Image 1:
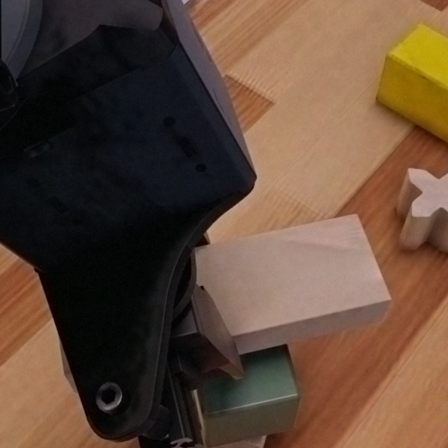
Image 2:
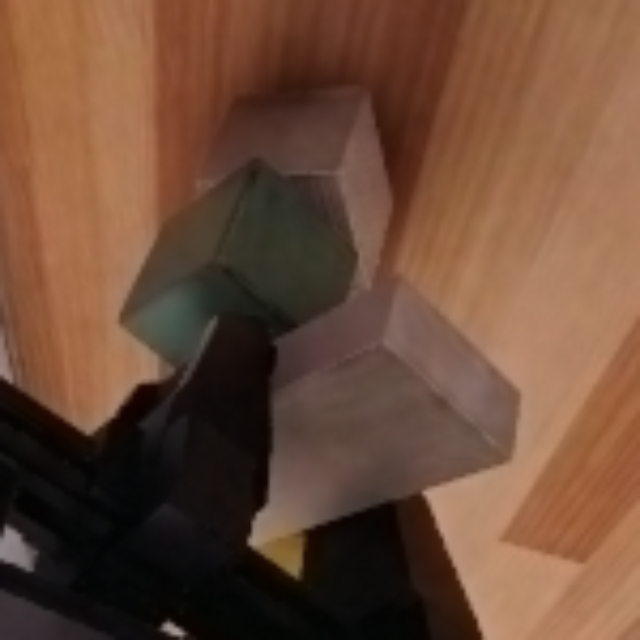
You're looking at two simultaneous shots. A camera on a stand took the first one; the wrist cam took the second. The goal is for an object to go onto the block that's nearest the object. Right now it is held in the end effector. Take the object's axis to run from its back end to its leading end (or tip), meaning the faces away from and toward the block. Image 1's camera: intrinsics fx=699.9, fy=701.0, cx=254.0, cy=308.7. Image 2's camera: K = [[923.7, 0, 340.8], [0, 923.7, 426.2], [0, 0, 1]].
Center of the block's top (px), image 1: (242, 363)
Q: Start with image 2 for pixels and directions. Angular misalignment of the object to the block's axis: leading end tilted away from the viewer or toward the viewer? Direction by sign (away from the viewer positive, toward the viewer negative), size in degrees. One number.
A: 0.4
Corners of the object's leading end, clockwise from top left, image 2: (71, 448), (401, 270), (523, 391), (181, 522)
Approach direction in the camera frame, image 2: [0.21, -0.78, 0.58]
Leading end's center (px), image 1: (221, 311)
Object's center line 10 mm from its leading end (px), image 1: (220, 295)
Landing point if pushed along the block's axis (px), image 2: (282, 378)
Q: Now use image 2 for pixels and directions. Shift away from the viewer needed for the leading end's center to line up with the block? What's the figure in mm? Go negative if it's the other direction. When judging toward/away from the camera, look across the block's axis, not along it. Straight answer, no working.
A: -4
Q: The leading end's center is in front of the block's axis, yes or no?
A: No
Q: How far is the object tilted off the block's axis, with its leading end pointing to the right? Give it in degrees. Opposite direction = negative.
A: 0.8
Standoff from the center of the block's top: 11 mm
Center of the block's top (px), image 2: (220, 343)
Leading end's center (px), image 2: (267, 423)
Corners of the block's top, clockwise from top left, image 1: (182, 330), (278, 310), (304, 397), (202, 420)
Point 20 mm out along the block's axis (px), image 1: (242, 333)
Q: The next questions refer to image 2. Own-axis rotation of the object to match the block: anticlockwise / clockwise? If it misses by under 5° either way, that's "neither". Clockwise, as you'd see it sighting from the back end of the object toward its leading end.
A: neither
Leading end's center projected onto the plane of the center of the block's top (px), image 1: (221, 328)
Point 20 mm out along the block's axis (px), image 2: (187, 429)
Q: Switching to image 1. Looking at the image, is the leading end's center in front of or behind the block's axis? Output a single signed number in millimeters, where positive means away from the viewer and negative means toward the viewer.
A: 12
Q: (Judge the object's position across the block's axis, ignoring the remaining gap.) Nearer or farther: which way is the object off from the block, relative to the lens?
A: Farther
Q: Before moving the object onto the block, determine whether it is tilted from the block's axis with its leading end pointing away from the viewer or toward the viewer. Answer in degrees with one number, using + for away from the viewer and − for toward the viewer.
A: 0.8
